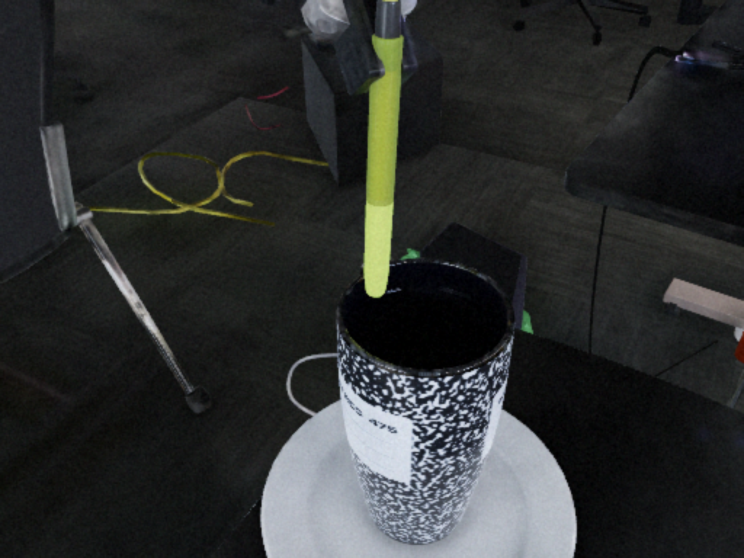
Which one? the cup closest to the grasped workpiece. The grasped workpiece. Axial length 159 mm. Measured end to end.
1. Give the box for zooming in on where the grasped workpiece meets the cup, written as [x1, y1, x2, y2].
[230, 120, 630, 520]
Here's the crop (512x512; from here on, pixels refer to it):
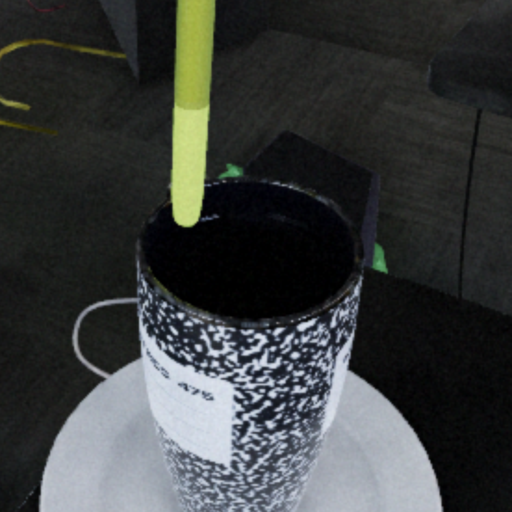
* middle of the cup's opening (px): [249, 242]
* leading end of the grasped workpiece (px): [186, 221]
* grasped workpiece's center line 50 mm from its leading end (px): [191, 105]
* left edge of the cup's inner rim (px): [143, 239]
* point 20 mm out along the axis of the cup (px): [251, 200]
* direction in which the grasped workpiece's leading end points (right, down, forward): [-0.04, 0.83, 0.55]
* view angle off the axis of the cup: 49.9°
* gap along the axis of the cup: 3.0 mm
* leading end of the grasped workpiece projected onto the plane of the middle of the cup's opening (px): [186, 227]
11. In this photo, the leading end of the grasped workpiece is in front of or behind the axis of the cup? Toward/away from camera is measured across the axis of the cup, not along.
behind
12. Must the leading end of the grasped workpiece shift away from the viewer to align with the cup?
no
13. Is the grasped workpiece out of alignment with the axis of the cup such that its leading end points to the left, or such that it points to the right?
left
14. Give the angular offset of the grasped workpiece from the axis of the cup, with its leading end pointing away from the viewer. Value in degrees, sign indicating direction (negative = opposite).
-4.4
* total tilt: 5.0°
